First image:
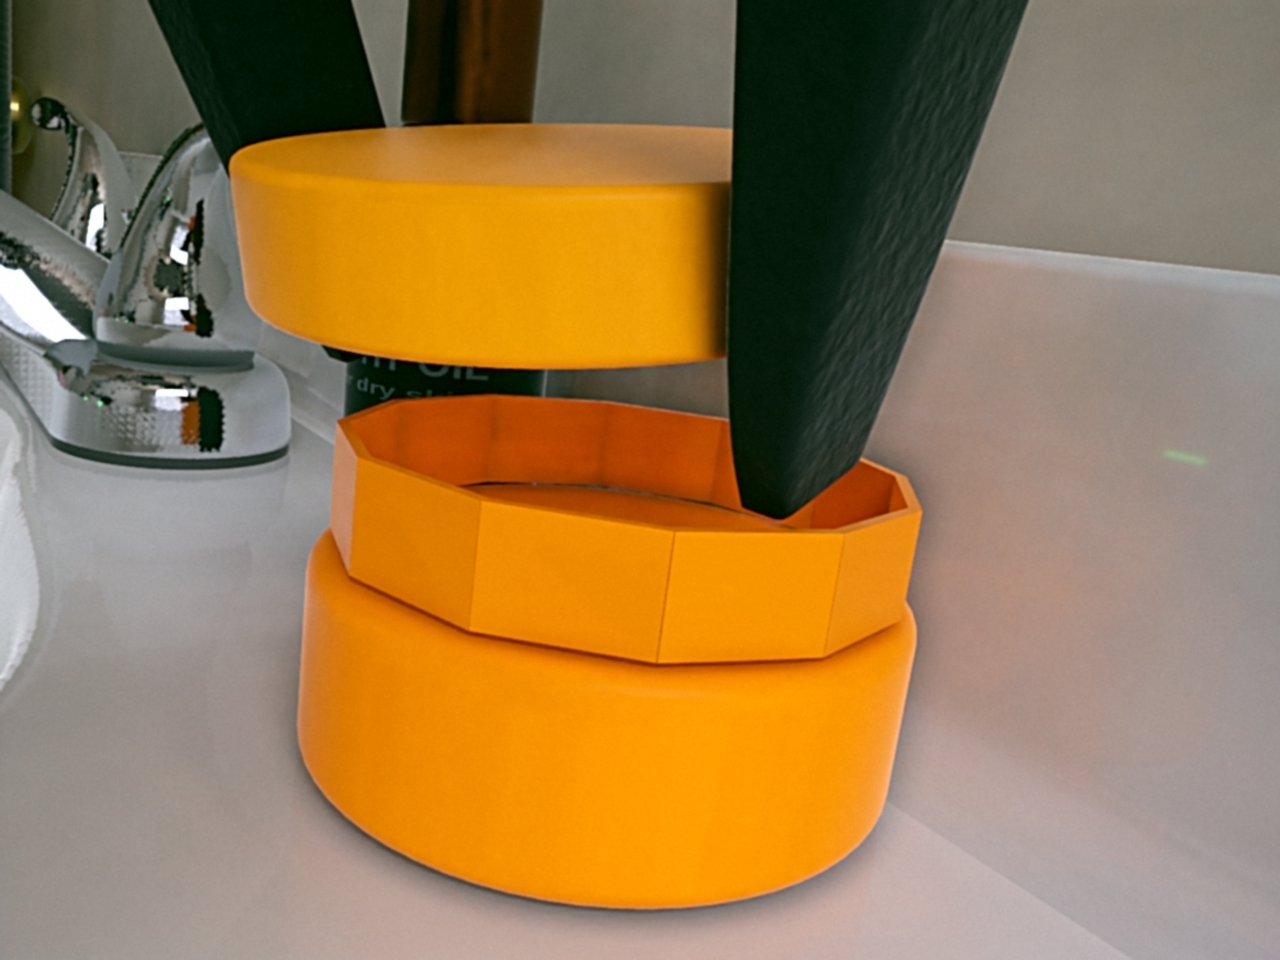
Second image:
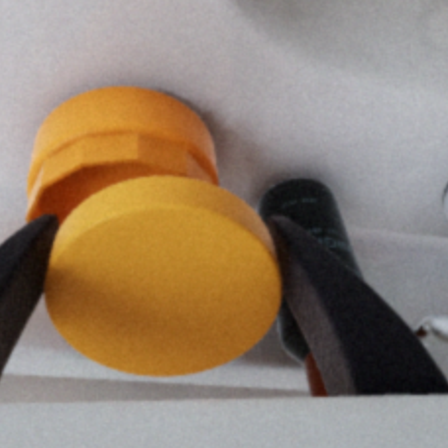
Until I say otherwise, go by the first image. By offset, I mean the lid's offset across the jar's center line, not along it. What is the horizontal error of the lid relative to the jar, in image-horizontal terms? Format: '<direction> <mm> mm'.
left 9.9 mm

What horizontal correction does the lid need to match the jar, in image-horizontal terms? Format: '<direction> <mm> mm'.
right 9.9 mm

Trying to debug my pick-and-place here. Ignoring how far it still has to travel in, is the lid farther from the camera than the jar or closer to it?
Farther

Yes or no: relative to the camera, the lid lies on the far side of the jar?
Yes

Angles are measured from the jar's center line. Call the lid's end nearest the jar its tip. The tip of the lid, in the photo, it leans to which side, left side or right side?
right

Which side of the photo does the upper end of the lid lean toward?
The left.

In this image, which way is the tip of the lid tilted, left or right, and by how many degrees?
Right, 7 degrees

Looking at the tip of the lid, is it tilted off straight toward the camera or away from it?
Away

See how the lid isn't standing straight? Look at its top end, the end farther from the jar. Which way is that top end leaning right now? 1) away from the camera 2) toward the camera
2
